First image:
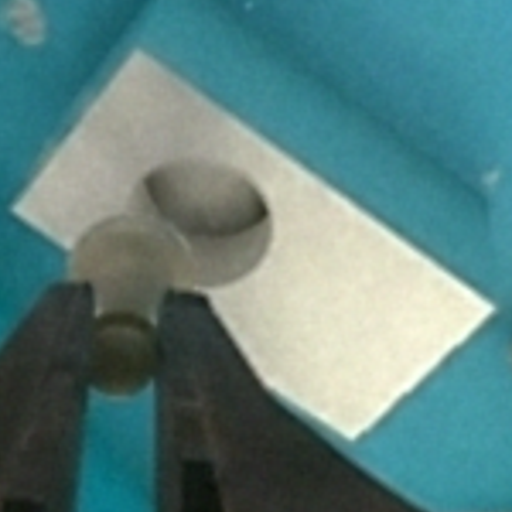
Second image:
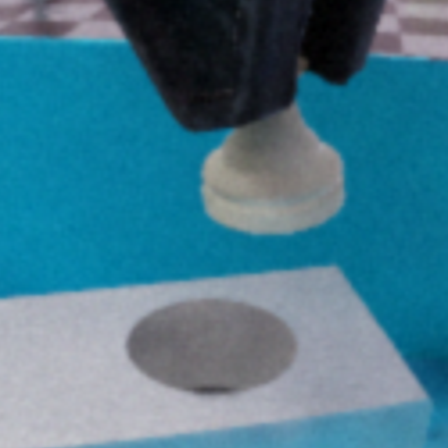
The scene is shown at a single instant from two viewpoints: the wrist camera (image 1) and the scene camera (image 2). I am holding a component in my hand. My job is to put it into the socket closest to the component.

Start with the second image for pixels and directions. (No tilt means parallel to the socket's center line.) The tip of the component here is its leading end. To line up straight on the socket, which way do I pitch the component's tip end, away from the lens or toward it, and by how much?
Toward the lens, 4°
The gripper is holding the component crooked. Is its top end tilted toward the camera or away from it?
toward
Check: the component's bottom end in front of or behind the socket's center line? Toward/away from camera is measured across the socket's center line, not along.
Behind
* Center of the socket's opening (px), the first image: (198, 225)
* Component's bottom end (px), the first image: (132, 266)
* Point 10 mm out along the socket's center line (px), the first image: (187, 261)
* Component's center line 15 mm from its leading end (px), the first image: (123, 335)
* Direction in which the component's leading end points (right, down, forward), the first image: [0.06, -0.42, 0.91]
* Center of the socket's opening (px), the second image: (212, 342)
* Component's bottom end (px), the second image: (274, 199)
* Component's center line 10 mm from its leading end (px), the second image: (269, 120)
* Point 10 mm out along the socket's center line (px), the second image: (213, 272)
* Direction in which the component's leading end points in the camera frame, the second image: [0.15, 0.85, 0.51]
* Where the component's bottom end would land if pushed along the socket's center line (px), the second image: (266, 336)
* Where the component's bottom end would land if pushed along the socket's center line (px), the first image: (158, 196)
